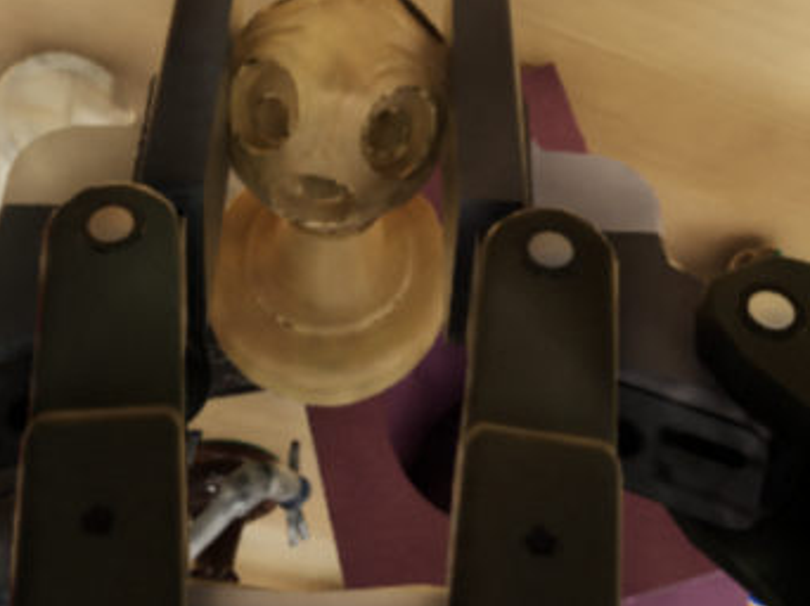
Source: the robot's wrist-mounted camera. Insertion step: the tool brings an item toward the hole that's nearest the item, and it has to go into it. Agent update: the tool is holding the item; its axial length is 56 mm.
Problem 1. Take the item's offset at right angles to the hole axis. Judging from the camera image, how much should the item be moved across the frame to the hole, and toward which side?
20.5 mm toward the right
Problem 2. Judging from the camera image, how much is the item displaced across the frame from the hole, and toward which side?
20.5 mm toward the left
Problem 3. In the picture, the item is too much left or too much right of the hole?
Too much left
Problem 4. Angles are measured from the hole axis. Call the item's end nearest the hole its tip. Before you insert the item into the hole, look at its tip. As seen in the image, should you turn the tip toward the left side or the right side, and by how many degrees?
The right side, 9 degrees
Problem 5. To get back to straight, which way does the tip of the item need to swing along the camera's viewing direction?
Toward the camera
